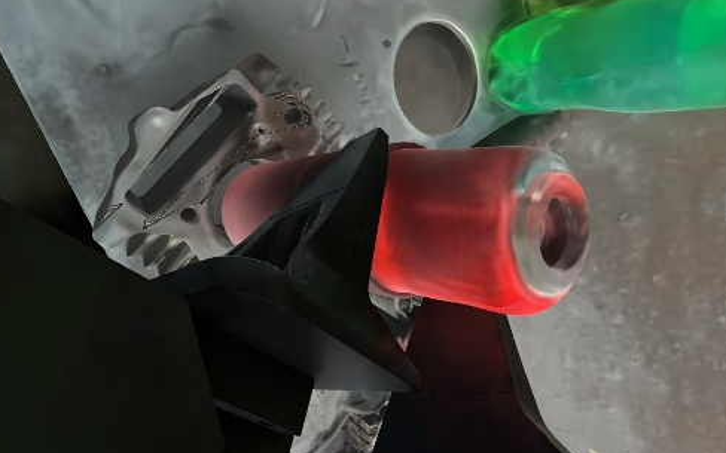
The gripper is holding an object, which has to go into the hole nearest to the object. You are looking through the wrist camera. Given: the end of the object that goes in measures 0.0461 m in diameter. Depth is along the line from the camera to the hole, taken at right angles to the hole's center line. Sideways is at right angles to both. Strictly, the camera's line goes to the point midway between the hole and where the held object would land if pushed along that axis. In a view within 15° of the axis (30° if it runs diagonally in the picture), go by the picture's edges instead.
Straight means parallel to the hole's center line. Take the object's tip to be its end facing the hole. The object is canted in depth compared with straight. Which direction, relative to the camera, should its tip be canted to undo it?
Away from the camera
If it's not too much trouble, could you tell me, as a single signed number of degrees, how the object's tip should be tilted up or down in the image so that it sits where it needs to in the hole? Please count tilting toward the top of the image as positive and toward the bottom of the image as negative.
+10°
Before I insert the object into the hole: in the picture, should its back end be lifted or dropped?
Dropped
